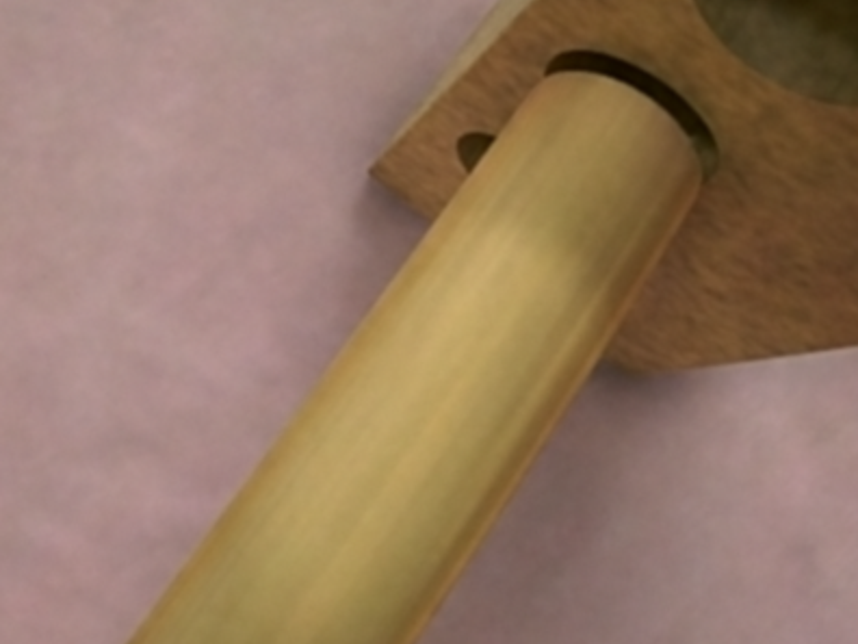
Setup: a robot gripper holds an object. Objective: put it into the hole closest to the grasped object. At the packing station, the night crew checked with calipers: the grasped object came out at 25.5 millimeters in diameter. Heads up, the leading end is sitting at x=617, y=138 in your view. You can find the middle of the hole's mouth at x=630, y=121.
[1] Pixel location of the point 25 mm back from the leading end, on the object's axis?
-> x=520, y=285
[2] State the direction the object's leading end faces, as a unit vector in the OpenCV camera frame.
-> [0.55, -0.74, 0.38]
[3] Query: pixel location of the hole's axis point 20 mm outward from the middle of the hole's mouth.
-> x=552, y=239
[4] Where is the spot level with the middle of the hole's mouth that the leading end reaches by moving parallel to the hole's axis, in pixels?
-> x=629, y=120
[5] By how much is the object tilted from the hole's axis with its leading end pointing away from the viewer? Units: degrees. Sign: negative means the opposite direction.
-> 5
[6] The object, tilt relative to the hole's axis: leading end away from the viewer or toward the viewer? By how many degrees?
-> 5° away
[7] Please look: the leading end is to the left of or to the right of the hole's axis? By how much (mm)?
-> 0.1 mm left
